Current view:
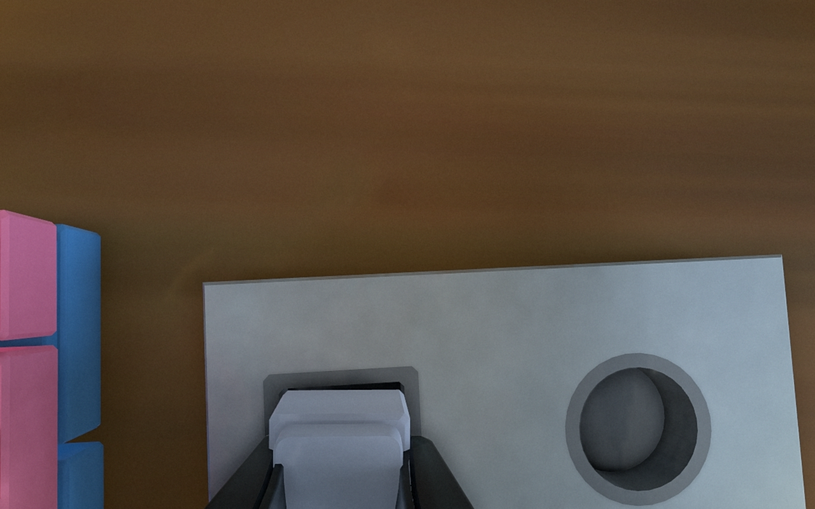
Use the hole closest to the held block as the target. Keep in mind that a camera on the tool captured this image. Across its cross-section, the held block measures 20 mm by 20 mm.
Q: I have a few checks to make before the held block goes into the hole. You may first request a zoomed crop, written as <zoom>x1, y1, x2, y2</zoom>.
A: <zoom>250, 249, 510, 509</zoom>
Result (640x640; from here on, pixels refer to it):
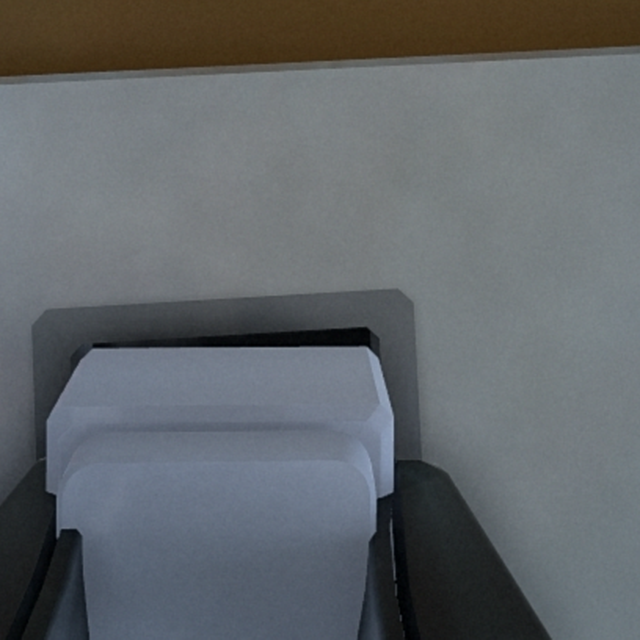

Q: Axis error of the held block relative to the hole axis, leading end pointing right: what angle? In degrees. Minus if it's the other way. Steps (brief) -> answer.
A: Leading end at (229,493)
20 mm back along its center line: (216,609)
If it were straight, that would be at (217,577)
The difference has a component of 0.4 px left
At about 18.3 px/mm, that's 0.4 / 18.3 = 0.0 mm
Its rear end leans asin(0.0 / 20) = 0° that way
Answer: 0

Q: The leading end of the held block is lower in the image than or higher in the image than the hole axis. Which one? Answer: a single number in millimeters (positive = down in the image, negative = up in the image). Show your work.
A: Leading end at (229,493), hole at (232,491)
Gap along the axis ≈ 1.8 mm
Pushed straight in, it lands at (230,487)
Its miss has a component of 4.3 px up in the image
Scale that way ≈ 14.78 px/mm
Offset = 4.3 / 14.78 = 0.3 mm
Answer: -0.3

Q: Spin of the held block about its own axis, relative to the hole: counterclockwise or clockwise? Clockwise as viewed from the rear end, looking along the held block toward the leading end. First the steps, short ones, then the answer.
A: Across its leading end, its midline runs from (80,495) to (376,491)
Matched to the hole, that would run from (80,503) to (376,483)
So it's rolled about 3° clockwise
Answer: Clockwise

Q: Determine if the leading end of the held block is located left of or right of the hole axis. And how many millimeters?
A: Left, 0.1 mm

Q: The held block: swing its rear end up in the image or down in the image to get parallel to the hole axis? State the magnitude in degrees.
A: Up, 5 degrees

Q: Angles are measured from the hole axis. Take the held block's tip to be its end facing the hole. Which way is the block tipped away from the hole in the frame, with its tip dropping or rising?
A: rising
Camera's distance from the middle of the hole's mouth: 11.3 cm
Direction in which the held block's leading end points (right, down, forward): [-0.07, -0.01, 1.00]
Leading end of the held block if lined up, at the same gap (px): (231,498)
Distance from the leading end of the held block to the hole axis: 0.3 mm
